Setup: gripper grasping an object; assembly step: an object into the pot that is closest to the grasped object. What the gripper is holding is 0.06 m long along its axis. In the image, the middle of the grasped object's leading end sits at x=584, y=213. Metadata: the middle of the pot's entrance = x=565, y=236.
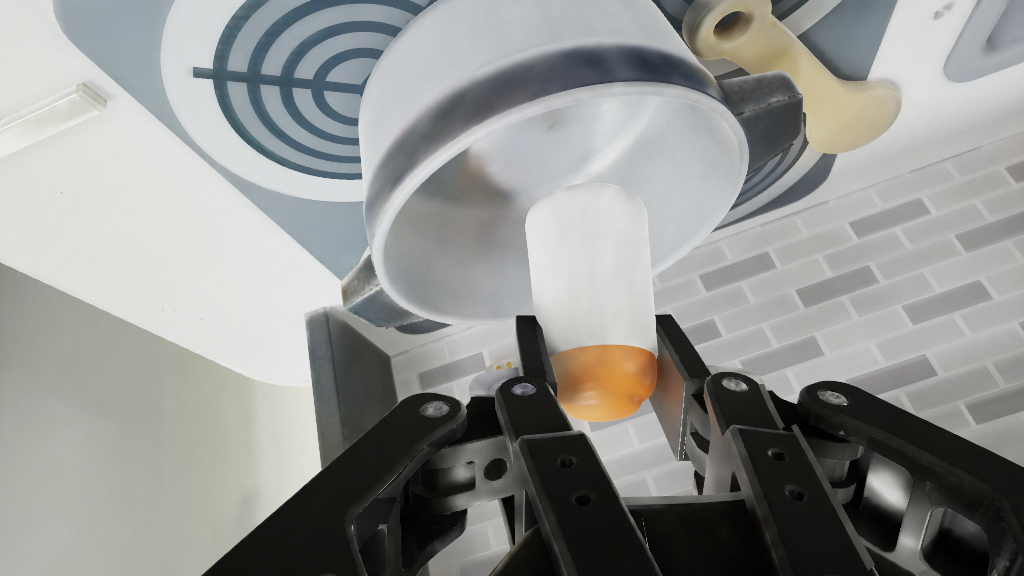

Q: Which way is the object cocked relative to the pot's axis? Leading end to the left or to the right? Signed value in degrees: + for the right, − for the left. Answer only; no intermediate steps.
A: 14
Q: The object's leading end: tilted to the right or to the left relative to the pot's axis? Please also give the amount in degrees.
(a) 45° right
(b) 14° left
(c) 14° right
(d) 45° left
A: c
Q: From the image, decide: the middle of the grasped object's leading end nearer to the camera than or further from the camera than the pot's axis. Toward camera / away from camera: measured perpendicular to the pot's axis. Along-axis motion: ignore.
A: nearer
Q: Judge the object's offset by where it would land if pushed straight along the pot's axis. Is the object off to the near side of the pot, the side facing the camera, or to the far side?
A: near
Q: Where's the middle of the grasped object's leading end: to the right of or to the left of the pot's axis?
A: right
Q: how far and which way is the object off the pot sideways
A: 8.1 mm right
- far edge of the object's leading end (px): x=593, y=240
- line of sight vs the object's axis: 58°
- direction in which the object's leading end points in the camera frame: [-0.03, -0.90, 0.44]
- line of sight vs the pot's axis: 60°
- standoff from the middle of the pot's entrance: 7.6 mm
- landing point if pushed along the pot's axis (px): x=576, y=192
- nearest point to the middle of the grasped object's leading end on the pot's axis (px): x=572, y=255
